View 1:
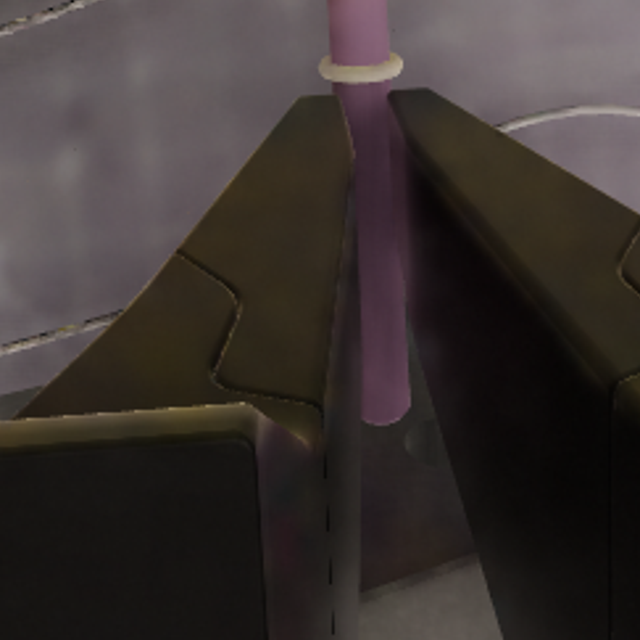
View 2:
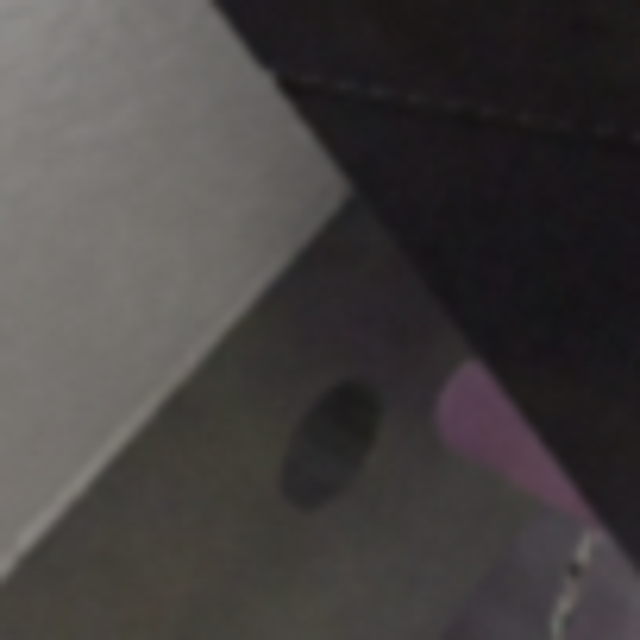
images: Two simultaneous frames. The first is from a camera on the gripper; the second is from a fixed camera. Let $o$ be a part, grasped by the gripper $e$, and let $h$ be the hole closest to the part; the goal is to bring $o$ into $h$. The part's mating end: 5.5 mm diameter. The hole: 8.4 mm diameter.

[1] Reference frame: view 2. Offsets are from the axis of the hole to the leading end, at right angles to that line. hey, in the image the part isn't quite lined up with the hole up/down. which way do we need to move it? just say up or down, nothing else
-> down

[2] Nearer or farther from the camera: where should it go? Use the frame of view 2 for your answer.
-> nearer

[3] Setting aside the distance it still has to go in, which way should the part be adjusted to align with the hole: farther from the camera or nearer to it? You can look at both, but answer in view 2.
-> Nearer
